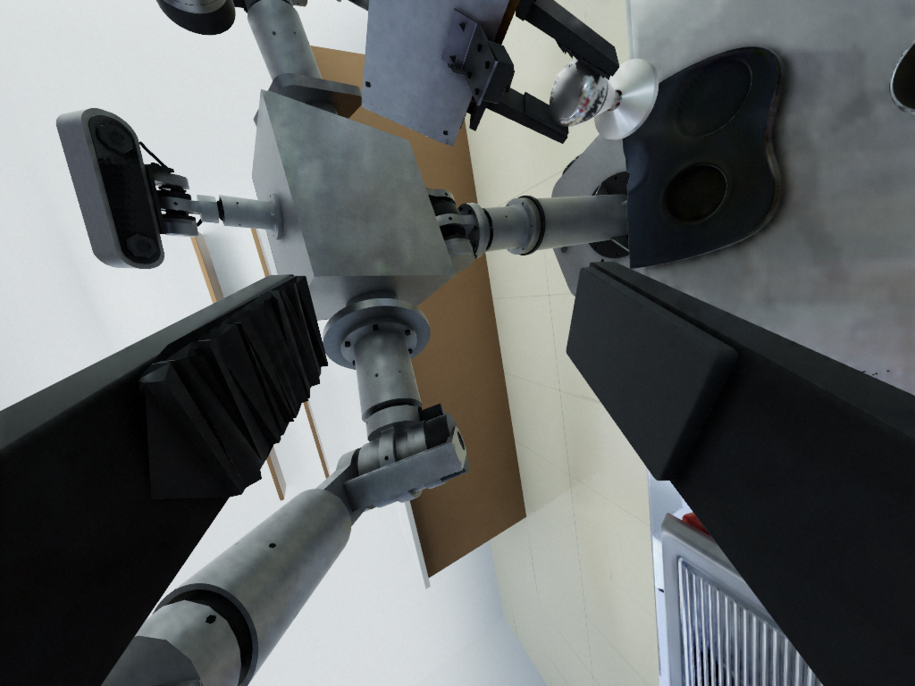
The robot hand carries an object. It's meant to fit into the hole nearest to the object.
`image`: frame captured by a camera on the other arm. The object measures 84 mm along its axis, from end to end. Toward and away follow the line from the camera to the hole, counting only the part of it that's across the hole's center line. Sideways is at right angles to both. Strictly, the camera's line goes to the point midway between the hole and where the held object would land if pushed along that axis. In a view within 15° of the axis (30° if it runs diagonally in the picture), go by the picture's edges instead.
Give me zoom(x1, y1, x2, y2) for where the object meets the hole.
zoom(480, 0, 760, 280)
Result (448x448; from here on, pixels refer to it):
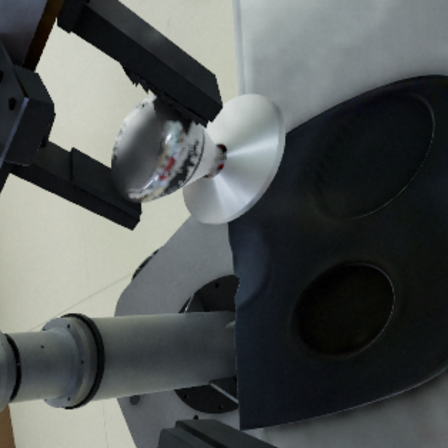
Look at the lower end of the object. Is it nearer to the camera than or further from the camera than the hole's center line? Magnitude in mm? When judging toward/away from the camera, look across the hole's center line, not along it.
further, 8.9 mm
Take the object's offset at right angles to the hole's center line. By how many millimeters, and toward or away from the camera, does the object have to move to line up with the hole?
8.9 mm toward the camera.
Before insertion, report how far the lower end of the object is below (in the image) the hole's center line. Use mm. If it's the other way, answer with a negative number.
12.0
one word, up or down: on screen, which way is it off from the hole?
down
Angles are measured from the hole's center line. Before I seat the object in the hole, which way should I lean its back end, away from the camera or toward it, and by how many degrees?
Away from the camera, by 4 degrees.
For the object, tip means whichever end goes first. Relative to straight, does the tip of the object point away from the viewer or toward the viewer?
away
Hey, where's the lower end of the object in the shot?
(232, 163)
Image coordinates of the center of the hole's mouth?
(366, 160)
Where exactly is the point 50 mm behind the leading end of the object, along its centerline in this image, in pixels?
(178, 155)
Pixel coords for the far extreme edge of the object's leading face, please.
(192, 156)
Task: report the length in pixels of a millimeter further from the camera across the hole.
1.5
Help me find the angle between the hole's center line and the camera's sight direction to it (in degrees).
28 degrees
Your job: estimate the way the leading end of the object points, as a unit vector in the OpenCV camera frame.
[0.84, -0.29, 0.46]
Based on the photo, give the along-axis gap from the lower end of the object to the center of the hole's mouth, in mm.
118.0 mm
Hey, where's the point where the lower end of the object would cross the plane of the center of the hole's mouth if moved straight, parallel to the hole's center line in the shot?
(341, 180)
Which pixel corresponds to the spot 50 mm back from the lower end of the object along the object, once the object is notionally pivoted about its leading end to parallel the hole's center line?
(173, 154)
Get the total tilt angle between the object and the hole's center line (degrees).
4 degrees
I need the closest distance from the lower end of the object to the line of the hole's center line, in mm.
15.0 mm
